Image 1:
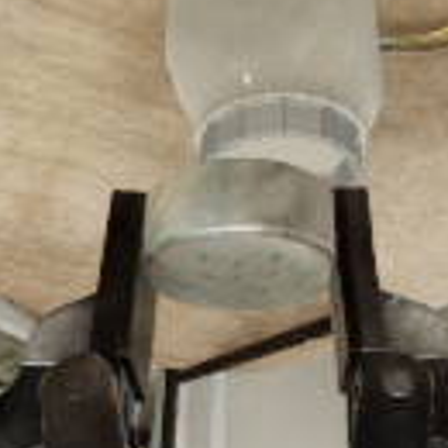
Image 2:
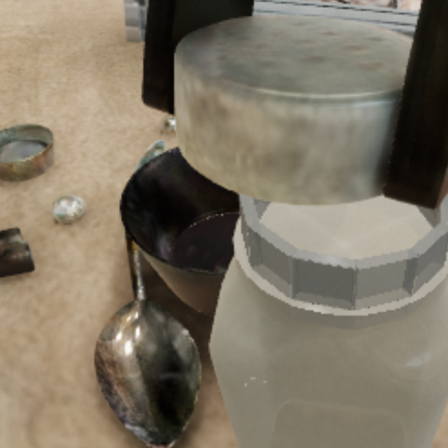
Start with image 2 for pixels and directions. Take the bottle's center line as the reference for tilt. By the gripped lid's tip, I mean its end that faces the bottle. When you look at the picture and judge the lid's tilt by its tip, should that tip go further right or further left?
The tip should go further right.
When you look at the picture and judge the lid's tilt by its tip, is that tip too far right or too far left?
The tip is too far left.
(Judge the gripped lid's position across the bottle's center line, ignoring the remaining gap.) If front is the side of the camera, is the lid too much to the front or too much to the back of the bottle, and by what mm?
Too much to the back, 4.0 mm.
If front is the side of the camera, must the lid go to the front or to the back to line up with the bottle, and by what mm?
To the front, 4.0 mm.
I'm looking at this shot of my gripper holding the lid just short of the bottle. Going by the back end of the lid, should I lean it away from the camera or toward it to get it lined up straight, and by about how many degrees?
Toward the camera, 2°
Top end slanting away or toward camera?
away
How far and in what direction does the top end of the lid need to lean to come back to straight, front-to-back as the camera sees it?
2° toward the camera
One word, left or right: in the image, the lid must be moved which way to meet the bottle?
right
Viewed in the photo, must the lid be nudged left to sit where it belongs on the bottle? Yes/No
No
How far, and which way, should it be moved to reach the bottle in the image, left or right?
7.5 mm right
